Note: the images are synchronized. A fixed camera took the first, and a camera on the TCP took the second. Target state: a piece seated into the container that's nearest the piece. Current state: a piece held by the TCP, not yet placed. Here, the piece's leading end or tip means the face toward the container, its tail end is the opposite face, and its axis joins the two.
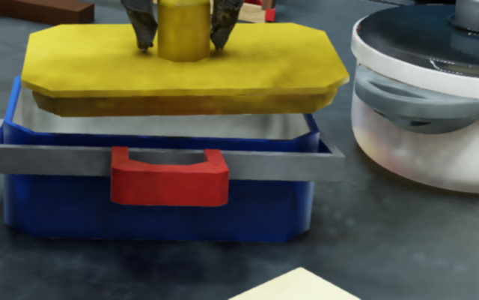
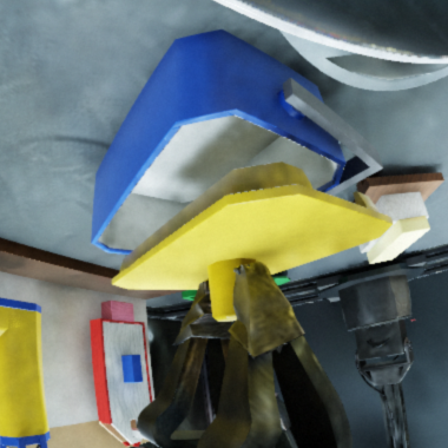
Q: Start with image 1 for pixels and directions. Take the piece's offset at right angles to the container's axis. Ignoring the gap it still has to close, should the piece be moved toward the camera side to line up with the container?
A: No

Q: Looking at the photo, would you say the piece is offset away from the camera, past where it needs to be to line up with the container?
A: No

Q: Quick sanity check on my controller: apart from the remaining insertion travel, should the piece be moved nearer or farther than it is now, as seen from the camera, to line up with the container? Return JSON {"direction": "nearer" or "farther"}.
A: {"direction": "farther"}

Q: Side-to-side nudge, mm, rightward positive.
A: -8 mm

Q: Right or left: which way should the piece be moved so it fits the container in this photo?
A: left

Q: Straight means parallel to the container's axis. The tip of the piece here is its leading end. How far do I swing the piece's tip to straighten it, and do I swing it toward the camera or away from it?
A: 2°, toward the camera

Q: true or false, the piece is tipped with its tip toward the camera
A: false

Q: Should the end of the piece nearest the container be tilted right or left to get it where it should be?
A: left

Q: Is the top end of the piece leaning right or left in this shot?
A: Left.

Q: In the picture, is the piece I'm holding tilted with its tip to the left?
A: No
